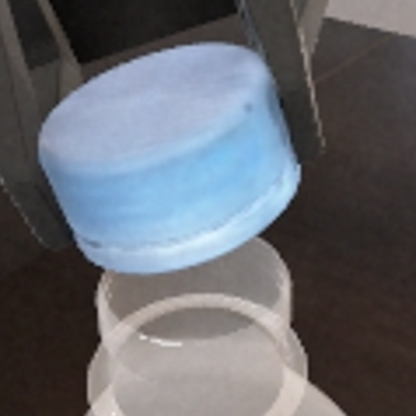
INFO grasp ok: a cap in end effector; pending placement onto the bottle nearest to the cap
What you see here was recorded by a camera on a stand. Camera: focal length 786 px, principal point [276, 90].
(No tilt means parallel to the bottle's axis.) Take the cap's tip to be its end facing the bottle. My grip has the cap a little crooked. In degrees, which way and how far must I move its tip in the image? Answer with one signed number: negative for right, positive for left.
16°
